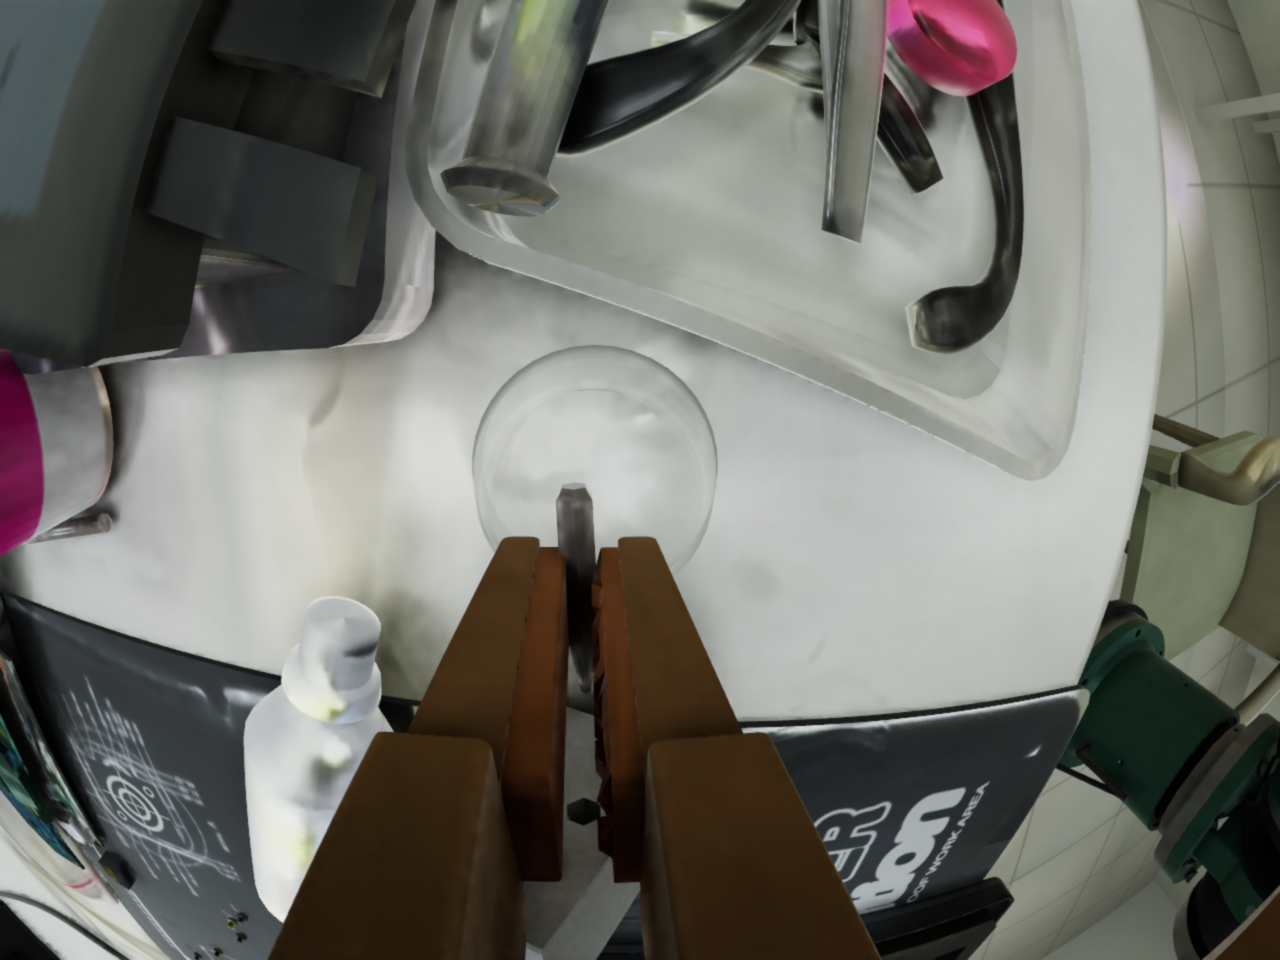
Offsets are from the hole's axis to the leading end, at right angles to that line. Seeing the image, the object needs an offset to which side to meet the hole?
The left
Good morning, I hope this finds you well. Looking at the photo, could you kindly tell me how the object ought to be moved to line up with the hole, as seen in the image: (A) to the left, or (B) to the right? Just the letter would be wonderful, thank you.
A
